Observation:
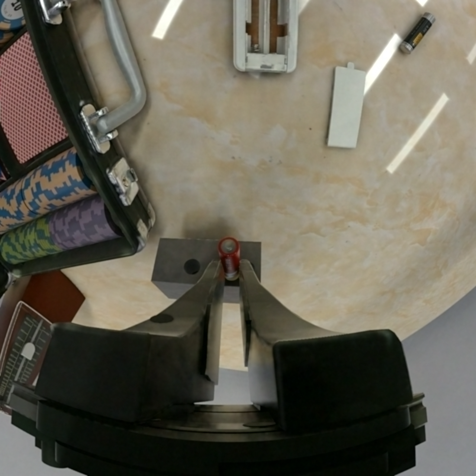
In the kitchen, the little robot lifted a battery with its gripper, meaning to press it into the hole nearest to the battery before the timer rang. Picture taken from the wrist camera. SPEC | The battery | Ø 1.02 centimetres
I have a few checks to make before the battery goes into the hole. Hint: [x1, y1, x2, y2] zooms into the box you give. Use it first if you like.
[200, 210, 300, 310]
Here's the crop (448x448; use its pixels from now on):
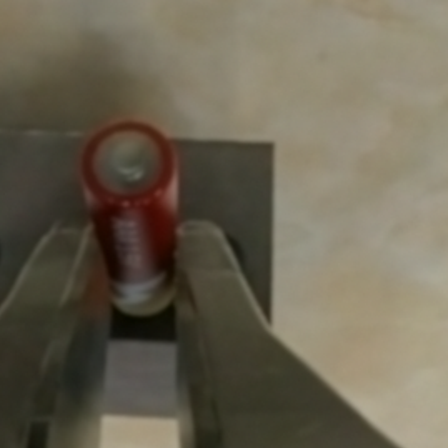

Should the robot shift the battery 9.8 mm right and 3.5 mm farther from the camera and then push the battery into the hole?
Not yet. Tilt the battery's tail end 4° farther from the camera, pivoting on its leading end. Then make that move, and guide it straight in.

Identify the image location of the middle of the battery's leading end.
(141, 282)

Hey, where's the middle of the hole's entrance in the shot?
(208, 265)

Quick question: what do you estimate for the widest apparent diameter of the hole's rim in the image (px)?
78

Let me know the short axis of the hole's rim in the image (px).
72

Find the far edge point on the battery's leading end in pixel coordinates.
(141, 248)

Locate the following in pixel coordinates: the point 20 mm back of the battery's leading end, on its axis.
(136, 235)

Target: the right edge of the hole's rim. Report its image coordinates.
(247, 263)

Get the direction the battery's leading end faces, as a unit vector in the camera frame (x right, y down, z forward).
[0.01, 0.43, 0.90]

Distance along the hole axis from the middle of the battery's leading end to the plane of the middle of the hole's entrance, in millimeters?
3.0 mm

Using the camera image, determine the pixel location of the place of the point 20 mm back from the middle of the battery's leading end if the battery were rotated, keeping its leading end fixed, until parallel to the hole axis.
(135, 225)

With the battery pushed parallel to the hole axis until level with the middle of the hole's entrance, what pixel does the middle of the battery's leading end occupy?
(142, 289)
